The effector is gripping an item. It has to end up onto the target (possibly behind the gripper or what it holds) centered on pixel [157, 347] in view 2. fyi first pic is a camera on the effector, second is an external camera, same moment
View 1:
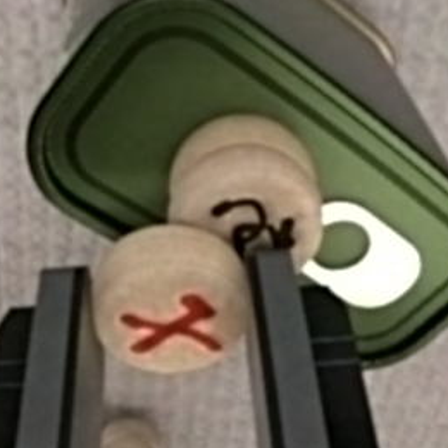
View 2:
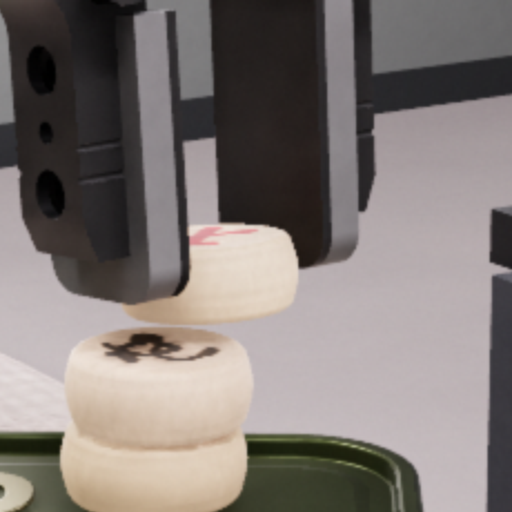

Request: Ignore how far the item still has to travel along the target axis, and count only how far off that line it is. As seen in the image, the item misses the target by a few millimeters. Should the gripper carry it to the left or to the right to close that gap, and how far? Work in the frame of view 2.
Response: To the left, 7 mm

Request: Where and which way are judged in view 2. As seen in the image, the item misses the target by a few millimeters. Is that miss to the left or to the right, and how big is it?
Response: To the right, 7 mm

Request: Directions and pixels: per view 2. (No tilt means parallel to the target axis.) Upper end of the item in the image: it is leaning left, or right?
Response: left

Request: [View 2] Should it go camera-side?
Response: Yes.

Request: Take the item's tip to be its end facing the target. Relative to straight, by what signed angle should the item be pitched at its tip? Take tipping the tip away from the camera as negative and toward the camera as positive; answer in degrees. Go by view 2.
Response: -4°

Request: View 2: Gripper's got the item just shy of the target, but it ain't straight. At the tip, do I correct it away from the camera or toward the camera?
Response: Away
